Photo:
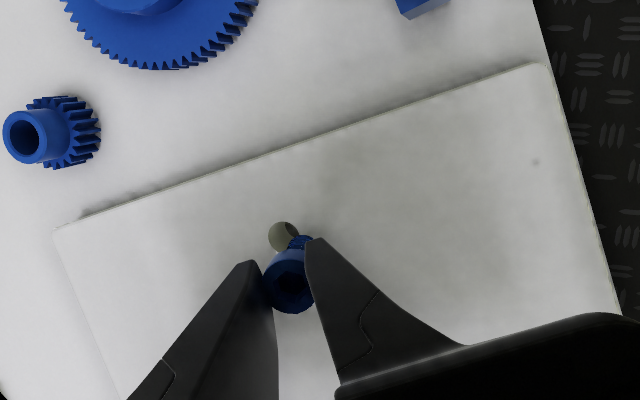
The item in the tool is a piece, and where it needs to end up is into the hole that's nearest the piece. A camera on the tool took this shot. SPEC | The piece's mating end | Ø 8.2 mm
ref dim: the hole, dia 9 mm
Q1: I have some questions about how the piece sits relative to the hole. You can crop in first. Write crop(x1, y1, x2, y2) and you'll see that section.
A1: crop(230, 200, 380, 350)
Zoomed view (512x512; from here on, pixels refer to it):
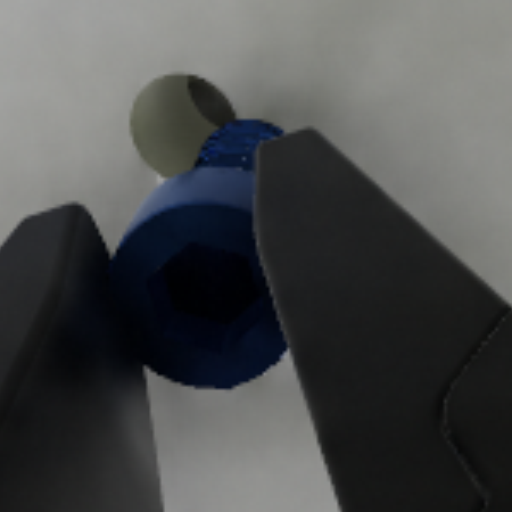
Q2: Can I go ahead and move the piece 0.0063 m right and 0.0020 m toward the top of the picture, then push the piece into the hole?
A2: No. That move goes the wrong way. Tilt the piece's rear end 12° left, pivoting on its leading end. Move the piece 0.0063 m left and 0.0020 m toward the top of the picture. Then guide it straight in.
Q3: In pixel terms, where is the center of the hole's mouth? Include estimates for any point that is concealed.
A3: [183, 128]
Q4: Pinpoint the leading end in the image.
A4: [250, 167]
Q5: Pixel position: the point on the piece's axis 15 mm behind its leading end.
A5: [228, 230]
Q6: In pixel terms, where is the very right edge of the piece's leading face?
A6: [303, 169]
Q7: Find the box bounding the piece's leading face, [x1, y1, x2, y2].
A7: [198, 117, 302, 217]
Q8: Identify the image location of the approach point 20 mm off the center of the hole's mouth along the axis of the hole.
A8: [88, 211]
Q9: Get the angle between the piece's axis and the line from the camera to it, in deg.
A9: 18
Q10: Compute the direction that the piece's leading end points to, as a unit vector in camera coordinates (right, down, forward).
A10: [0.07, -0.21, 0.97]
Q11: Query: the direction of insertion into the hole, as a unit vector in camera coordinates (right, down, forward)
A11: [0.27, -0.22, 0.94]
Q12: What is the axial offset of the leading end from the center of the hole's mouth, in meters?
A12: 0.0021
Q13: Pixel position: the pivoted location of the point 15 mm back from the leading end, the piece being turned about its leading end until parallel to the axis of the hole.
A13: [187, 232]
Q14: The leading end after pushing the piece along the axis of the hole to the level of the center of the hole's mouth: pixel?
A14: [258, 159]
